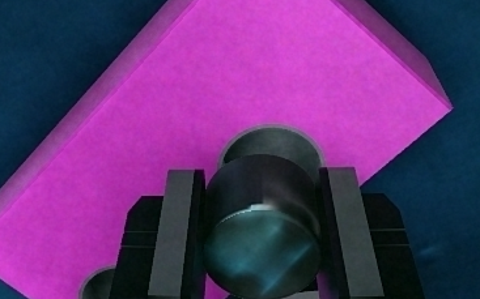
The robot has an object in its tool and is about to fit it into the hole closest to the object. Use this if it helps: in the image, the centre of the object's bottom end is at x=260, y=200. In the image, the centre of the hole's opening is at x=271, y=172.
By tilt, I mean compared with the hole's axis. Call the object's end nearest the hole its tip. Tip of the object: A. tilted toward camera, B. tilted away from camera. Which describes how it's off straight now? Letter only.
A

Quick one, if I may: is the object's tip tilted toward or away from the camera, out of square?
Toward

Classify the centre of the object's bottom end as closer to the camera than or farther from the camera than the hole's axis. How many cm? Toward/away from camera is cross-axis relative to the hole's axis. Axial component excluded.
0.7 cm closer

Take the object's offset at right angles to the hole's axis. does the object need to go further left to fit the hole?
no

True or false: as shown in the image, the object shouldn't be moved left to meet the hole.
True

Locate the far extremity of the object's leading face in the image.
x=262, y=243

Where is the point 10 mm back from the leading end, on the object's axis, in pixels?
x=261, y=231

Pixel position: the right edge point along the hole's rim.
x=322, y=170

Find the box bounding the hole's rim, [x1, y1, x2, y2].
[221, 127, 321, 214]

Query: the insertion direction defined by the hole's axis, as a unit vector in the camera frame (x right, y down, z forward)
[0.10, -0.49, 0.87]

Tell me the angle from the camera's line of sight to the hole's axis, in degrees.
30

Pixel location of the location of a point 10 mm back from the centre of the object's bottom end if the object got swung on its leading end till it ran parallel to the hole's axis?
x=261, y=227

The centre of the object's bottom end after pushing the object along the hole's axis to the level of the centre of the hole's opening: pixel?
x=258, y=145
